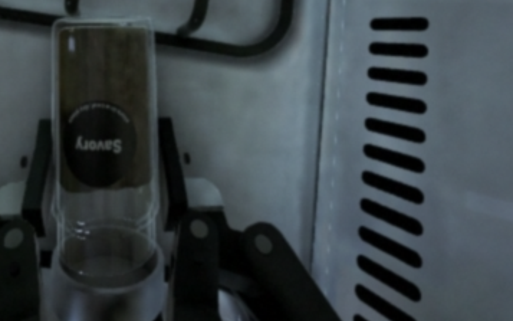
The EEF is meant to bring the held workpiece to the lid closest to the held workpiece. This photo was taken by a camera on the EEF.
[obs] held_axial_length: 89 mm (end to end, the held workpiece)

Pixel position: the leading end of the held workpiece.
(107, 242)
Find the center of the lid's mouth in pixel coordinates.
(108, 252)
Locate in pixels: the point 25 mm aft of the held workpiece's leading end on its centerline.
(106, 176)
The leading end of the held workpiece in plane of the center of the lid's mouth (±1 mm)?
No
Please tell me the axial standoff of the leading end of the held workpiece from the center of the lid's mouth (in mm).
4.8 mm
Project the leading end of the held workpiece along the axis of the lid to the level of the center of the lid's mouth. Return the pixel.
(106, 255)
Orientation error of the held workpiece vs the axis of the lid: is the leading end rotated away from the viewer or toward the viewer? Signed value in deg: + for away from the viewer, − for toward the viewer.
2.2
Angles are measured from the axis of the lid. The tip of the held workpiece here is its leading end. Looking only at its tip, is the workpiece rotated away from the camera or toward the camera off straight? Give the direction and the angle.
Away from the camera, 2.2°
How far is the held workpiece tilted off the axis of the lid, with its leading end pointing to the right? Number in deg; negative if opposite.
3.4
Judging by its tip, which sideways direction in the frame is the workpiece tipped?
Right
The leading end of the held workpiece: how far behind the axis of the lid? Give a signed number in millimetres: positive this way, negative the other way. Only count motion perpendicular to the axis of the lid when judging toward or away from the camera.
-1.7
